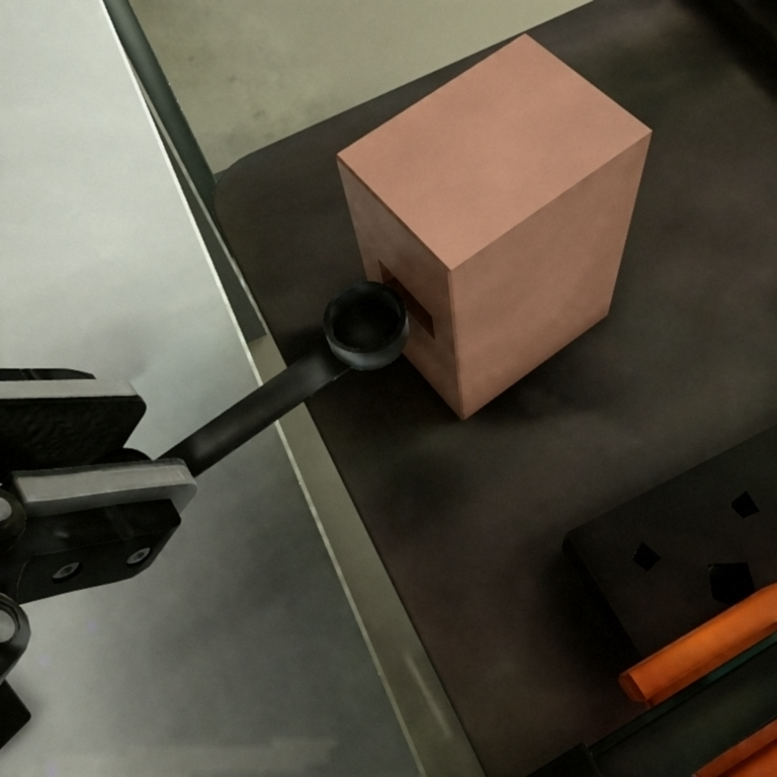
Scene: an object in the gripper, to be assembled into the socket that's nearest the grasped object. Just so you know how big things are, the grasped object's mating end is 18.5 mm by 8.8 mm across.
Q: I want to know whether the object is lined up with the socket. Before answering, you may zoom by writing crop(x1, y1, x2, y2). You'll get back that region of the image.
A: crop(90, 180, 420, 510)
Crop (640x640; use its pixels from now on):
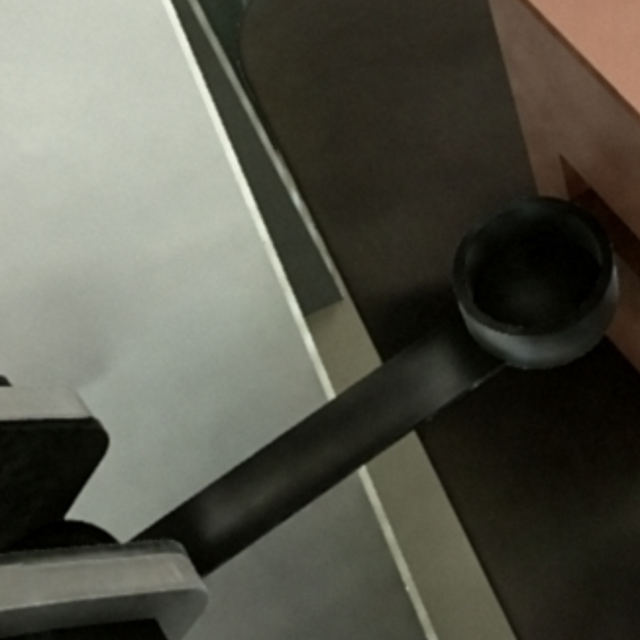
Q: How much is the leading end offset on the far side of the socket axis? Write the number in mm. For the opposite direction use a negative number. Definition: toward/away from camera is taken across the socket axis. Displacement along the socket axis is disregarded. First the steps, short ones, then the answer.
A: Leading end at [600, 237], socket at [614, 231]
Gap along the axis ≈ 1.3 mm
Pushed straight in, it lands at [609, 231]
Its miss has a component of 3.7 px further from the camera
Scale that way ≈ 2.14 px/mm
Offset = 3.7 / 2.14 = 1.7 mm
=> 1.7
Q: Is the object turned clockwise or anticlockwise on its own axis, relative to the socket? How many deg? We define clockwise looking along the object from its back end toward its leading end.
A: clockwise, 3°
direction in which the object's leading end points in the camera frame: [0.79, -0.58, 0.17]
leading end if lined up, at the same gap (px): [605, 237]
